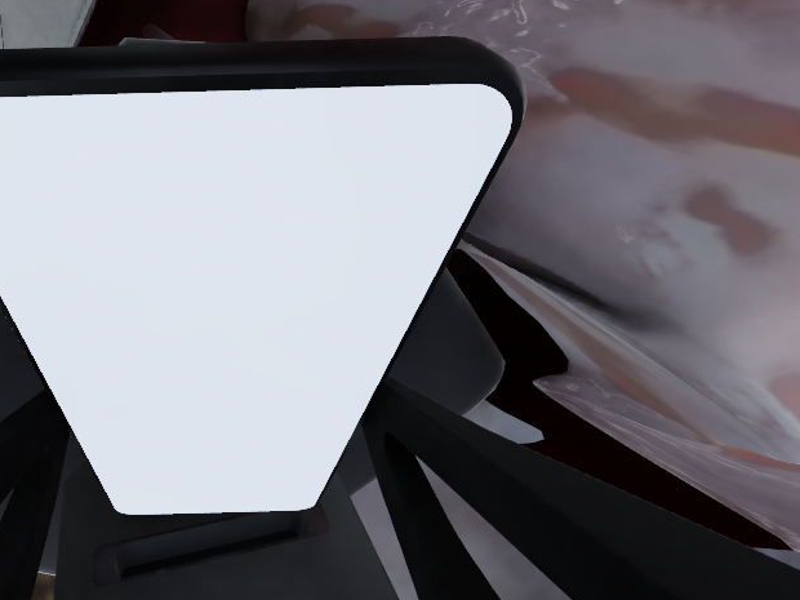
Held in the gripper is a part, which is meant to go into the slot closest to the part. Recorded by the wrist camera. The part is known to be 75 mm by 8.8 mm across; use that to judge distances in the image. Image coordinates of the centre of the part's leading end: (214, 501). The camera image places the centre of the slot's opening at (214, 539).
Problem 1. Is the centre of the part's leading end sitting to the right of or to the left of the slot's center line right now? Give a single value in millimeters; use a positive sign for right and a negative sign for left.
-0.1
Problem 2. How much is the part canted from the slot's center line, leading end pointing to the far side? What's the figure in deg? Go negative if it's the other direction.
+12
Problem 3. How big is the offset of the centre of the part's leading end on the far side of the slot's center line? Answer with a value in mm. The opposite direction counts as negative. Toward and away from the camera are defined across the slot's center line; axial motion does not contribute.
+2.4
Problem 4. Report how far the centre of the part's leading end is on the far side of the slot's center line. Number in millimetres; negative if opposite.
+2.4
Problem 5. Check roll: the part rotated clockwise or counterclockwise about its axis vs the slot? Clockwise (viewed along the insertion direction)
Clockwise
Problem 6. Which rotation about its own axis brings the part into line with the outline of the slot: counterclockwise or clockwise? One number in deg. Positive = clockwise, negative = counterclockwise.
-10
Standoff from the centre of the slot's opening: 23.0 mm
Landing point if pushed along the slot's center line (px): (214, 532)
